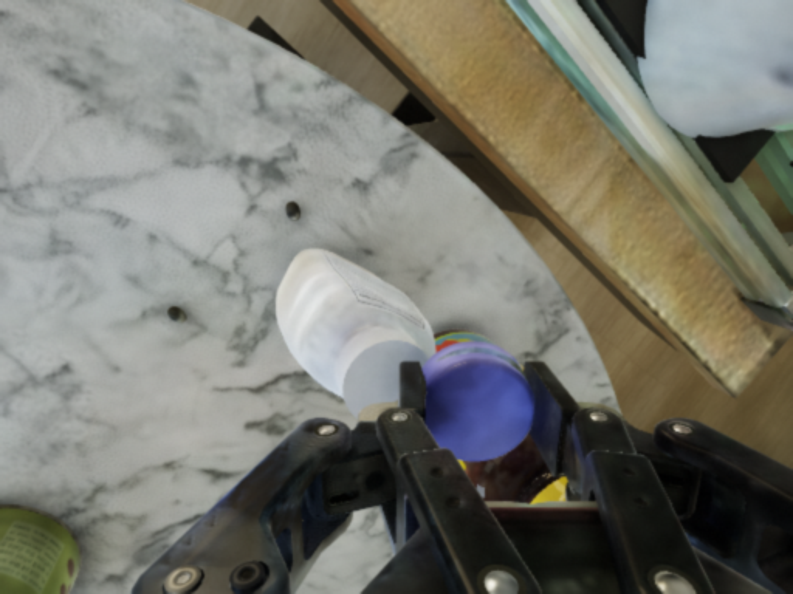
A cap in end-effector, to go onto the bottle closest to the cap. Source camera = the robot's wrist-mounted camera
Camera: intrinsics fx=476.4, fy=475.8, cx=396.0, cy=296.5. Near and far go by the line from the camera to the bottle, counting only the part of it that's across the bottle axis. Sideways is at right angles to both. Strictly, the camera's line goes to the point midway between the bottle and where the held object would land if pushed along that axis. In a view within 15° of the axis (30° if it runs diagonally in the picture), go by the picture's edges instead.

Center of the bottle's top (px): (389, 385)
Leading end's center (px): (470, 390)
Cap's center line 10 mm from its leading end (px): (474, 407)
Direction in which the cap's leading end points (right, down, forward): [-0.01, -0.38, 0.93]
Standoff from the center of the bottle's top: 14 mm
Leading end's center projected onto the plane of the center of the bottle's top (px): (454, 373)
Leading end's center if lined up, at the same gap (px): (400, 403)
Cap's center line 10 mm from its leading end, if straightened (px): (482, 404)
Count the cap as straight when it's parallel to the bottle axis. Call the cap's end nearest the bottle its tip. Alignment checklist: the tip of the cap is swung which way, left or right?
right
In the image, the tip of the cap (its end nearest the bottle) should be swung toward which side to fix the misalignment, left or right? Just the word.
left
